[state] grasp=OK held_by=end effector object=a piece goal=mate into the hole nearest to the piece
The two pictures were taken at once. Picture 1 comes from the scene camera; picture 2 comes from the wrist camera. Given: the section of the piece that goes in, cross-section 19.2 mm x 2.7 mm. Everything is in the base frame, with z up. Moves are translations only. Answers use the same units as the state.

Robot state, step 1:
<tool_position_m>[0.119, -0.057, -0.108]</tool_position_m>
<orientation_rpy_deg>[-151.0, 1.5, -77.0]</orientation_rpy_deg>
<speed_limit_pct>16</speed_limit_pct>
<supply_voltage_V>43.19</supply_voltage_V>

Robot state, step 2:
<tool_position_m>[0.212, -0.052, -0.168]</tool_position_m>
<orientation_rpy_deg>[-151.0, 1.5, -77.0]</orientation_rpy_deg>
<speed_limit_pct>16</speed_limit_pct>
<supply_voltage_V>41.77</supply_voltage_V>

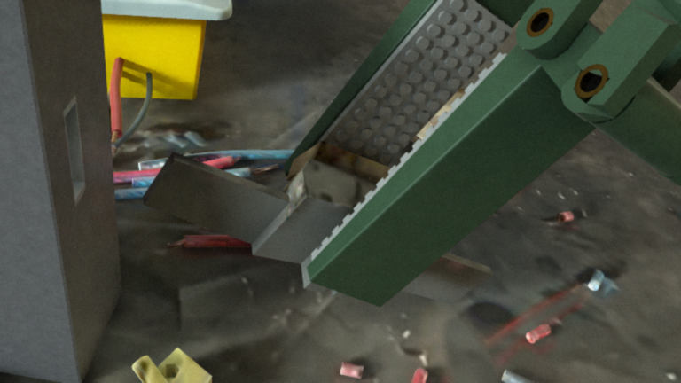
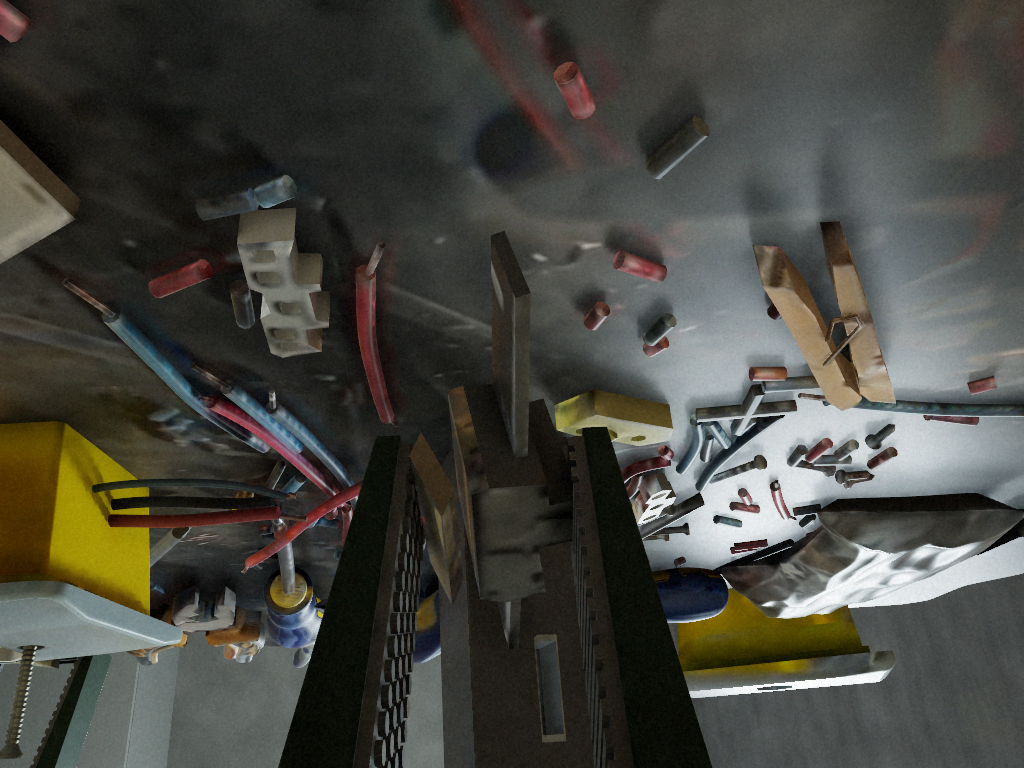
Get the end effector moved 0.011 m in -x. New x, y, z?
[0.201, -0.052, -0.168]
